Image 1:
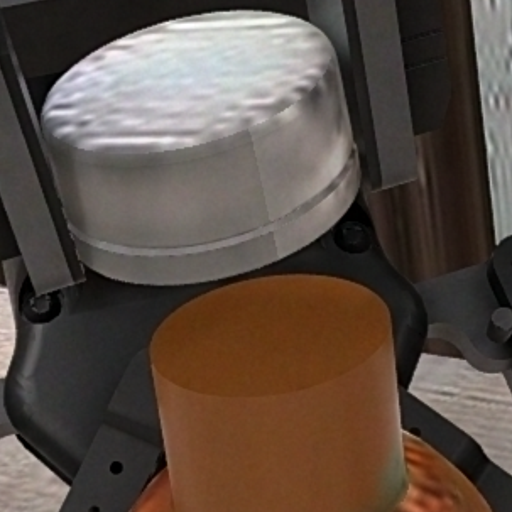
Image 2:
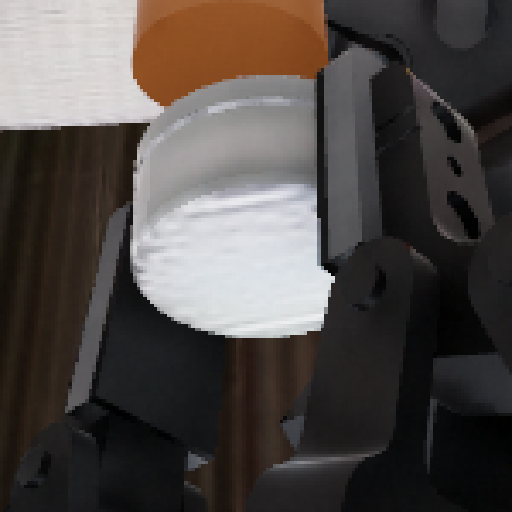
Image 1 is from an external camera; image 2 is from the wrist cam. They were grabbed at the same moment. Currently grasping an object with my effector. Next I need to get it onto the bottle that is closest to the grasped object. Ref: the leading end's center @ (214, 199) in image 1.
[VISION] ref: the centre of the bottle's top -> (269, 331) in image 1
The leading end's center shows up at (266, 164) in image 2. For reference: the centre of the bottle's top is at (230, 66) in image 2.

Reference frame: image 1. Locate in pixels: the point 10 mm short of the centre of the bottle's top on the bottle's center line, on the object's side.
(259, 268)
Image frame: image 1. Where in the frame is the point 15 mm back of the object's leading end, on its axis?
(188, 103)
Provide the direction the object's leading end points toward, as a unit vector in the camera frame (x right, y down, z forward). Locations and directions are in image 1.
[0.20, 0.84, 0.50]
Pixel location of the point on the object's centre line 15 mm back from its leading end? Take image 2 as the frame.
(269, 244)
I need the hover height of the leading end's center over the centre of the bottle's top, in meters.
0.020 m
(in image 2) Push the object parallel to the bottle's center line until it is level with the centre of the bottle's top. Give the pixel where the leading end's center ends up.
(262, 64)
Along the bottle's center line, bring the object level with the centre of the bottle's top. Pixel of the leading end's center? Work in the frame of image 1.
(236, 326)
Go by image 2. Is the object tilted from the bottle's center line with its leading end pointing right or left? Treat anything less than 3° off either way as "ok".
ok
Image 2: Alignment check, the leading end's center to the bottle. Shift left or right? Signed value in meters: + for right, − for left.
-0.005
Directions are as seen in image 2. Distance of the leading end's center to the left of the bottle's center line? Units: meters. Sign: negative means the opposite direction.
-0.005
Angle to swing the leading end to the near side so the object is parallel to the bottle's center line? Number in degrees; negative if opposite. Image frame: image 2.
7.2
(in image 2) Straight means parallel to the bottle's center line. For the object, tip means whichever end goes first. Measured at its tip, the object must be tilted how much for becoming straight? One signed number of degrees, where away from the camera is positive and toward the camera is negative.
-7.2°
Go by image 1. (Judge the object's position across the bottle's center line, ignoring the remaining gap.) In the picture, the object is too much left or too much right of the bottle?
Too much left
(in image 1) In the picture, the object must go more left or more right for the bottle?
More right
